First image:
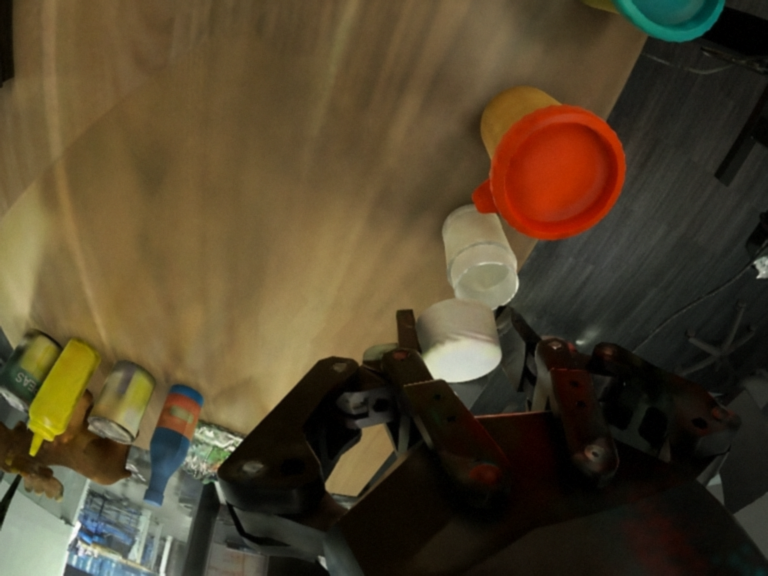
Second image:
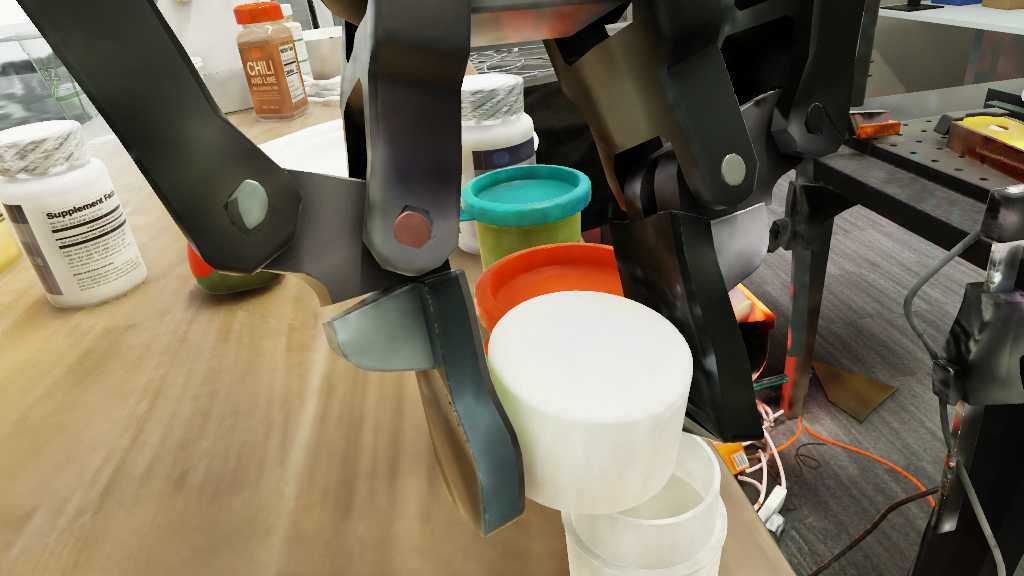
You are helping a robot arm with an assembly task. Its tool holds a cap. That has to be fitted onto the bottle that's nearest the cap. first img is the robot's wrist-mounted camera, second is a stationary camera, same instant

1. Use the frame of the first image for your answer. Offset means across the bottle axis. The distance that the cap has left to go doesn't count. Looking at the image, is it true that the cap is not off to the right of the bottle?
Yes
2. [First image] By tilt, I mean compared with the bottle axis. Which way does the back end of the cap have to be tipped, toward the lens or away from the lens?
Toward the lens
